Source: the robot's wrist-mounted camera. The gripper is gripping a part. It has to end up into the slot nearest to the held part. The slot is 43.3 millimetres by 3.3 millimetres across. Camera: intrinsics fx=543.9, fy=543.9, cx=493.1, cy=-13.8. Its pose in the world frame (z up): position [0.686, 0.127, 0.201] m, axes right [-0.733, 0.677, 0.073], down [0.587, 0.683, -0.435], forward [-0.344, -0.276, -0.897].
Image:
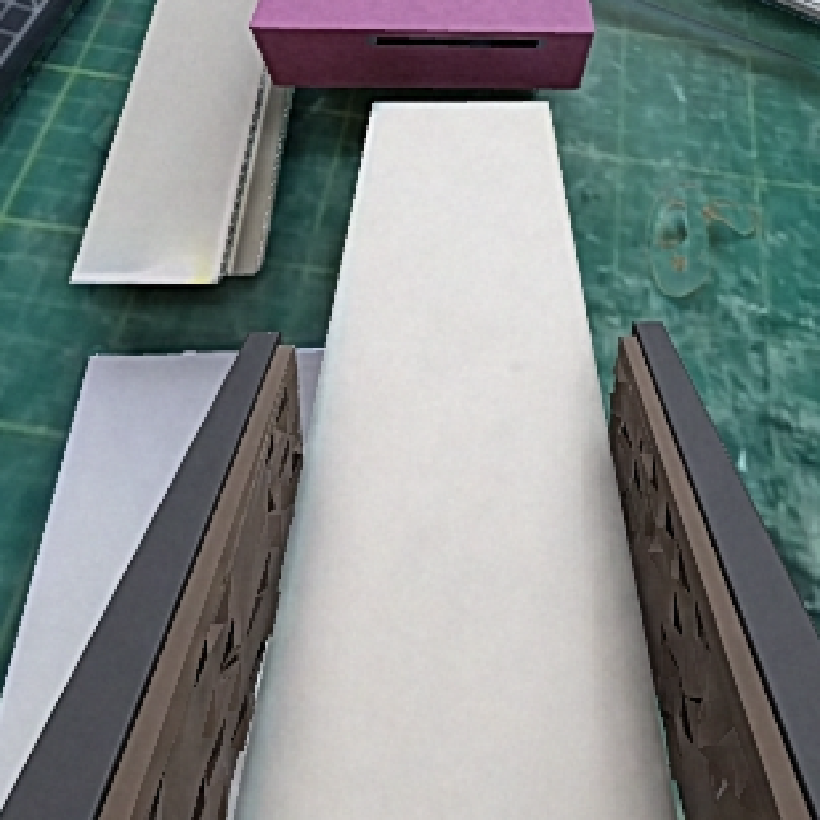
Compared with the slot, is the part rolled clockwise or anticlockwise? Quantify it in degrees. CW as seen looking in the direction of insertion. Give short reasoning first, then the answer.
Across its leading end, its midline runs from (373, 106) to (547, 102)
Matched to the slot, that would run from (373, 104) to (546, 103)
So it's rolled about 1° anticlockwise
Answer: Anticlockwise, 1 deg
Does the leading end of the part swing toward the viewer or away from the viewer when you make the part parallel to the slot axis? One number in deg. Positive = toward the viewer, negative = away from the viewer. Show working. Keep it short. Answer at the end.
If it were straight, the part would be seen about 57° from end-on
It's seen about 43° from end-on
Its rear end leans 57 - 43 = 14° toward the viewer, so its leading end points away from the viewer
Answer: 14
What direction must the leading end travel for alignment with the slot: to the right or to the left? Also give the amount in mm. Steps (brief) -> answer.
Leading end at (460, 104), slot at (456, 42)
Gap along the axis ≈ 17.9 mm
Pushed straight in, it lands at (462, 46)
Its miss has a component of 5.9 px to the right
Scale that way ≈ 3.75 px/mm
Offset = 5.9 / 3.75 = 1.6 mm
Answer: Left, 1.6 mm
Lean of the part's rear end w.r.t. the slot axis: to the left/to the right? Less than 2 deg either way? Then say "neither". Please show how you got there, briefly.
Leading end at (460, 104)
50 mm back along its center line: (460, 313)
If it were straight, that would be at (454, 343)
The difference has a component of 4.5 px to the right
At about 5.8 px/mm, that's 4.5 / 5.8 = 0.8 mm
Its rear end leans asin(0.8 / 50) = 1° that way, so its leading end points to the left
Answer: neither
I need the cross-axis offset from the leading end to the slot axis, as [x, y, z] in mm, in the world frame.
[0.8, -1.5, 1.6]
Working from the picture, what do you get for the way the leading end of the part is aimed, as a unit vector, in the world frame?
[-0.56, -0.62, -0.55]
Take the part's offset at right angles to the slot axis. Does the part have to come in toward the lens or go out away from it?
in
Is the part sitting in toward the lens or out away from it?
out
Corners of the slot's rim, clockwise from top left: (374, 37), (538, 39), (537, 47), (375, 45)
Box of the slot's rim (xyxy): [374, 37, 538, 47]
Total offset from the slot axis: 2.3 mm
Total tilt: 15 deg
